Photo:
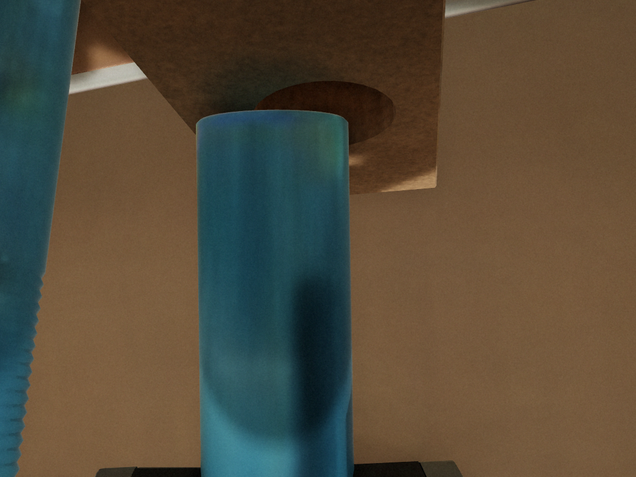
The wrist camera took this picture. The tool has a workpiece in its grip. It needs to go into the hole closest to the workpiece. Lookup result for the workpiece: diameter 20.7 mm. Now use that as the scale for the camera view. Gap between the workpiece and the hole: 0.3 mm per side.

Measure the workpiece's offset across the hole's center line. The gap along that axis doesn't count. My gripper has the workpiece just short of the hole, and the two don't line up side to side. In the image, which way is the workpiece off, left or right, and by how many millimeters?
Left, 7 mm

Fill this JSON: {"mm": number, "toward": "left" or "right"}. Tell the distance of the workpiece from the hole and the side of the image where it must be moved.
{"mm": 7, "toward": "right"}

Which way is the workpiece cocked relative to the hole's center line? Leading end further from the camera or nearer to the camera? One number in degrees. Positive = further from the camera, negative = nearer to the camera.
-19

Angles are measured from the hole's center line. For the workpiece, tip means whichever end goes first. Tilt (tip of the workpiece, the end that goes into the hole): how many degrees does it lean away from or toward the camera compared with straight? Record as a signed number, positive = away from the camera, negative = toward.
-19°

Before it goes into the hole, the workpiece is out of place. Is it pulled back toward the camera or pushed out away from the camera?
Pulled back

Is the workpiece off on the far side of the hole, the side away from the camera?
No

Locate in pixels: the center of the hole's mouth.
[323, 118]

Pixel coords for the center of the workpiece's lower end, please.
[272, 121]

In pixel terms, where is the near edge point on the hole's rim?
[326, 80]

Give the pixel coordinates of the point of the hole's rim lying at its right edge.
[395, 116]

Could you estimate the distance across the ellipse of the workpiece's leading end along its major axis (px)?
152

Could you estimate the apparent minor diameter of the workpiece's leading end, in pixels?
22

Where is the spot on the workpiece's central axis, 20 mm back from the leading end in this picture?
[274, 267]

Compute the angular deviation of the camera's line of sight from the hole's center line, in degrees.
63

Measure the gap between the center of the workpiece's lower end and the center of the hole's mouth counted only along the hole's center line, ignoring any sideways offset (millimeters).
4

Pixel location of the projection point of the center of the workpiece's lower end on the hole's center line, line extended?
[324, 141]

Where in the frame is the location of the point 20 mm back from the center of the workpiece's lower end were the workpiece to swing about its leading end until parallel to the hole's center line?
[272, 264]

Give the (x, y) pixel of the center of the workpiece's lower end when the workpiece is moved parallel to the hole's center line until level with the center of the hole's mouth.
[272, 96]
